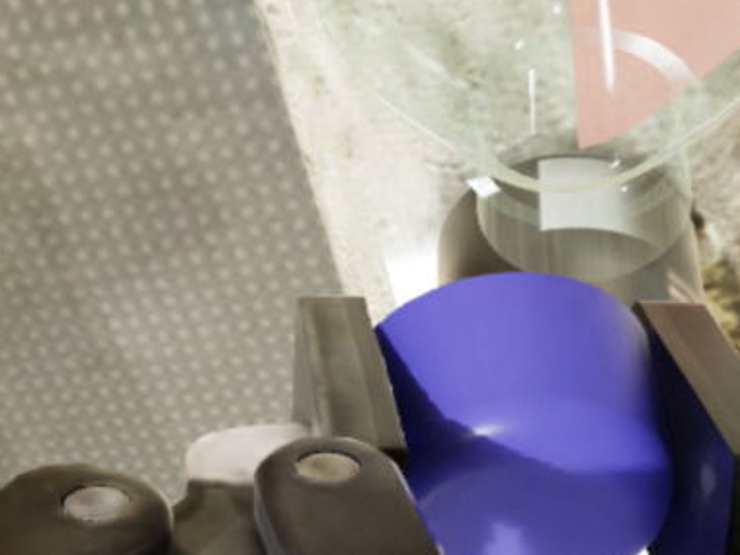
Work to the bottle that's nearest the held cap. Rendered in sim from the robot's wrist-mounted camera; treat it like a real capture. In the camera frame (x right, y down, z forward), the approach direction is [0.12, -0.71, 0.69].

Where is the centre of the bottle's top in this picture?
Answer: [583, 206]

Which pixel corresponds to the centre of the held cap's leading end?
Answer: [498, 373]

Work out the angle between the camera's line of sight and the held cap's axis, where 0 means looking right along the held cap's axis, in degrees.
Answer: 49.9°

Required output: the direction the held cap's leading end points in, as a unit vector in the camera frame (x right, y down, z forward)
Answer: [0.00, -0.74, 0.67]

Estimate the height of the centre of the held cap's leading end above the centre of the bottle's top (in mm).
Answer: 33.5 mm

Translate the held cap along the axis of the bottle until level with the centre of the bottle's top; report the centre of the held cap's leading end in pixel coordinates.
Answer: [496, 170]

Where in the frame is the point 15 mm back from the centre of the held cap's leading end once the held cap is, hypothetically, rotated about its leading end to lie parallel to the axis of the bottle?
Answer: [499, 484]

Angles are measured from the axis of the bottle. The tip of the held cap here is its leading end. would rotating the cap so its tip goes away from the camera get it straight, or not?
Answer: yes

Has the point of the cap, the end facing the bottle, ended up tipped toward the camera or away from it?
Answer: Toward the camera

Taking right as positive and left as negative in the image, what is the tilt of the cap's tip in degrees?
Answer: -6.2°

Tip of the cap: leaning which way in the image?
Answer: Left

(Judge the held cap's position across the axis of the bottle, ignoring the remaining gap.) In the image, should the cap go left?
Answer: No

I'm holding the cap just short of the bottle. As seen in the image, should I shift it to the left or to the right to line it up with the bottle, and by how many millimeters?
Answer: To the right, 10.1 mm

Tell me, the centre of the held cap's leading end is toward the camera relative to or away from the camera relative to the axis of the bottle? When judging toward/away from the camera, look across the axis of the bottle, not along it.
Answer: Toward
